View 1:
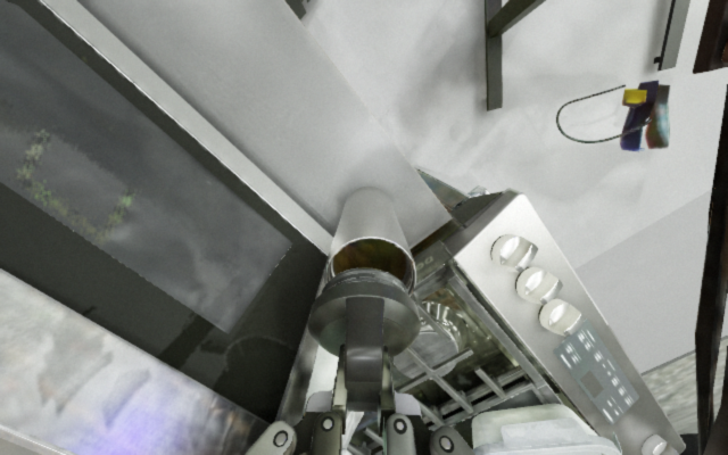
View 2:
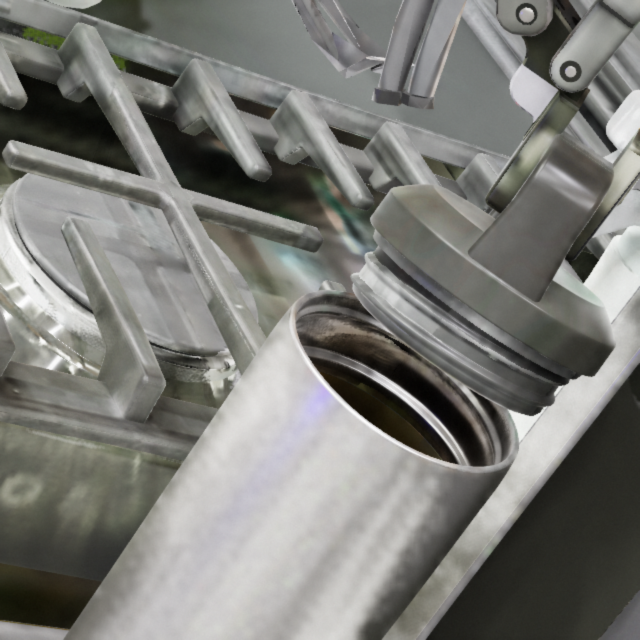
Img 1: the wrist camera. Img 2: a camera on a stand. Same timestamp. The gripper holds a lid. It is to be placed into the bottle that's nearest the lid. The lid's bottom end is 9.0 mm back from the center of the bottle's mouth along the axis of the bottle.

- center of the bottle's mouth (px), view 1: (370, 279)
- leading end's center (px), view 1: (364, 294)
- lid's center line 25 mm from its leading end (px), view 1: (364, 324)
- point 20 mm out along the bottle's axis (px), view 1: (370, 295)
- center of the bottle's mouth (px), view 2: (405, 378)
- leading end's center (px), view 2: (441, 353)
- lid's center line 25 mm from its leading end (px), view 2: (494, 279)
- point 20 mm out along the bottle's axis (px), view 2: (444, 324)
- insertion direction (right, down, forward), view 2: [-0.51, 0.75, 0.41]
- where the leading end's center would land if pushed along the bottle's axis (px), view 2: (424, 377)
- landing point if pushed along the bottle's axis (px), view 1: (364, 287)

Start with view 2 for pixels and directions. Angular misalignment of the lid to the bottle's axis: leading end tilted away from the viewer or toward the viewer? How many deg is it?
16° toward

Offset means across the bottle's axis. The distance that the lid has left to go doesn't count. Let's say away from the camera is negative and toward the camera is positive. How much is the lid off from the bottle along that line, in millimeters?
-8.1 mm

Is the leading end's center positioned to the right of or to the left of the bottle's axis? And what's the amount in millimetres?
4.0 mm right

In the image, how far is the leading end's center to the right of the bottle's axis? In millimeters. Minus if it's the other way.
4.0

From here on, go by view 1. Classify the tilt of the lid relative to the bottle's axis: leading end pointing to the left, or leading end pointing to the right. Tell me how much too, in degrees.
1° right
